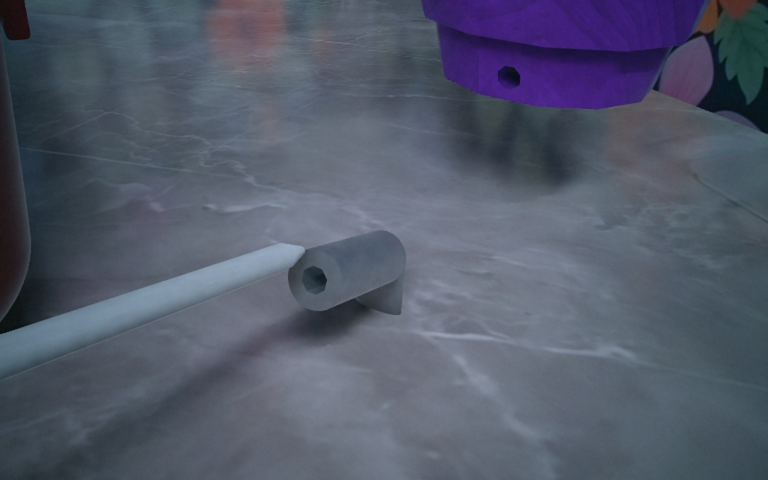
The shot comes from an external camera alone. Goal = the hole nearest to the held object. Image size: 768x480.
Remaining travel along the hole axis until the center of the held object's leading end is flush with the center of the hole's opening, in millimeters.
2.0 mm

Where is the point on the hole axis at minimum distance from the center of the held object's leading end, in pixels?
(309, 281)

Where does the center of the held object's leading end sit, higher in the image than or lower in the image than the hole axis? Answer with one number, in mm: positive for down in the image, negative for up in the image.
-7.7

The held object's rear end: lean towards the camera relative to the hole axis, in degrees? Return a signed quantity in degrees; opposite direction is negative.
-1

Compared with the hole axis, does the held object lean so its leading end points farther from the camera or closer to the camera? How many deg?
1° closer

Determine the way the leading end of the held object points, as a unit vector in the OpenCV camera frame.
[0.45, -0.18, 0.88]

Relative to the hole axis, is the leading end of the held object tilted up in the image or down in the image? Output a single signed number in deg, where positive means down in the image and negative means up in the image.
-3

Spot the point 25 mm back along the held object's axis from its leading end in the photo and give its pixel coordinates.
(235, 273)

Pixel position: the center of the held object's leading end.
(301, 250)
